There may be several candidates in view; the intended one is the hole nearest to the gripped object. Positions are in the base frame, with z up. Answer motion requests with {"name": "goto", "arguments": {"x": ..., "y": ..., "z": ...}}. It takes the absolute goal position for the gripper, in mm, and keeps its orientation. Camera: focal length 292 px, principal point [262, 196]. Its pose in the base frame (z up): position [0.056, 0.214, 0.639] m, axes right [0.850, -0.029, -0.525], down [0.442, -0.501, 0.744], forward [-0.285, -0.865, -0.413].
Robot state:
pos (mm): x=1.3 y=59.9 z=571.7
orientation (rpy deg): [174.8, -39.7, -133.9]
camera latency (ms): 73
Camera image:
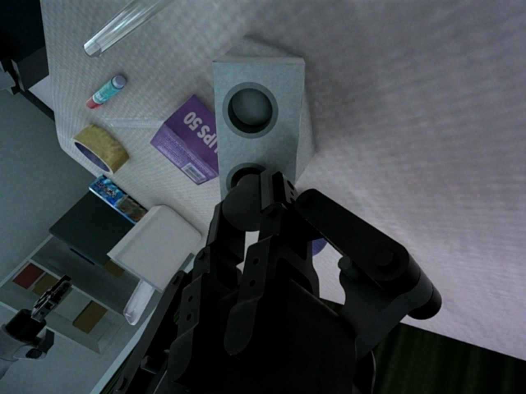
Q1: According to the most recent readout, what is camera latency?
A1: 73 ms

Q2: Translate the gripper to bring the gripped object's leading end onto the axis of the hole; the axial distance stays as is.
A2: {"name": "goto", "arguments": {"x": -0.9, "y": 60.4, "z": 572.6}}
